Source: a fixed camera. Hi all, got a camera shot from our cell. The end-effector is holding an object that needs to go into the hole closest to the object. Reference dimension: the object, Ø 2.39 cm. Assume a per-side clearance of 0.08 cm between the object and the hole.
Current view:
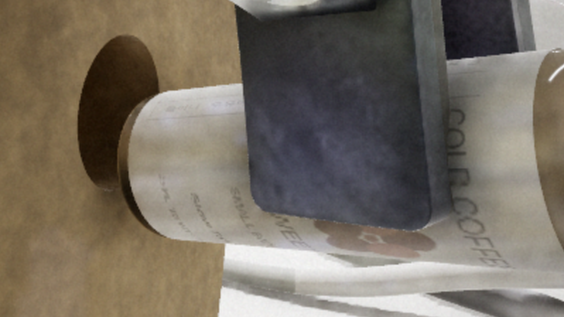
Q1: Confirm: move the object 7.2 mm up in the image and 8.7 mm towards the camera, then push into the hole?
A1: Not yet. Swing the object's tail end 9° down in the image and 16° away from the camera, pivoting on its leading end. Then make that move, and push it straight in.
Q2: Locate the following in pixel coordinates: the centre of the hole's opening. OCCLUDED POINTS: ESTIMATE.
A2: (121, 112)
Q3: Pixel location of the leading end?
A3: (161, 164)
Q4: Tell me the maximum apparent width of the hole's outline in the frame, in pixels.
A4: 157
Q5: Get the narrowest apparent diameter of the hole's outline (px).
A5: 80
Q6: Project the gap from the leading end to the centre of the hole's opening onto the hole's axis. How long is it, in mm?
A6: 4.0 mm
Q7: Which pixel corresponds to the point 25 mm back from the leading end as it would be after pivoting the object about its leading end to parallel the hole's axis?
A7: (313, 193)
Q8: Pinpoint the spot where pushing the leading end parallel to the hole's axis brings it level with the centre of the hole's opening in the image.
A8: (140, 160)
